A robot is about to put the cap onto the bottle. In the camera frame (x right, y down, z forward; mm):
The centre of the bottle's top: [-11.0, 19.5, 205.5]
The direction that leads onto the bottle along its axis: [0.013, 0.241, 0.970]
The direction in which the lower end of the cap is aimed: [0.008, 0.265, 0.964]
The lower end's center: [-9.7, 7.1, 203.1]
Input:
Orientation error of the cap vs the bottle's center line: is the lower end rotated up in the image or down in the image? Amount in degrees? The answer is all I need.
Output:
Down, 1°
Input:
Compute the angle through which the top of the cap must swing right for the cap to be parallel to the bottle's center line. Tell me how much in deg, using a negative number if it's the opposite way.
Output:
0
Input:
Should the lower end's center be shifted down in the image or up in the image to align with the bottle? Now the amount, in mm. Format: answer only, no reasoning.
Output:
Down, 11 mm
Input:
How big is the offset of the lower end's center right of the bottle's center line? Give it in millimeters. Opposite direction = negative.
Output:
1
